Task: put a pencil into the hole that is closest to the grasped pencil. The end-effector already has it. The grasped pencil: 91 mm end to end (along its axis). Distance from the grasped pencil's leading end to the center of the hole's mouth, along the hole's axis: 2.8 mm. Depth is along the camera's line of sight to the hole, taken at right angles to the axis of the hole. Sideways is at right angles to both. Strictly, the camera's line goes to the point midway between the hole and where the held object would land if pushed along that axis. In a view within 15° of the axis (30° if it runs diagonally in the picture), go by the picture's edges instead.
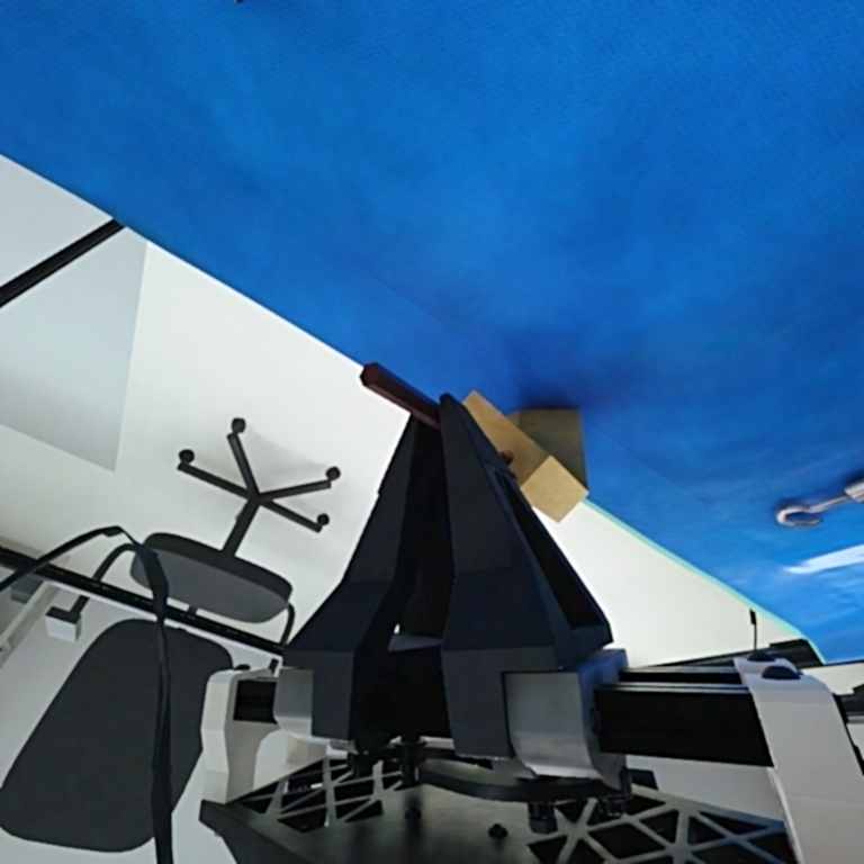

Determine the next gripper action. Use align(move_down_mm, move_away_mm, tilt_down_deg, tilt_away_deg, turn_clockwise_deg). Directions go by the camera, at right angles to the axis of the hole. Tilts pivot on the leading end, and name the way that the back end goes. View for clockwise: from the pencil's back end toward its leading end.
align(-0.3, -0.3, -3, 7, 0)
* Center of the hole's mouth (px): (505, 458)
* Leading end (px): (501, 456)
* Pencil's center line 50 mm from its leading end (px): (446, 421)
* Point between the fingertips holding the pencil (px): (445, 414)
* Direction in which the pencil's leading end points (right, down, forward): [0.50, 0.27, 0.82]
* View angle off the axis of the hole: 32°
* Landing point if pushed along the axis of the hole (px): (504, 458)
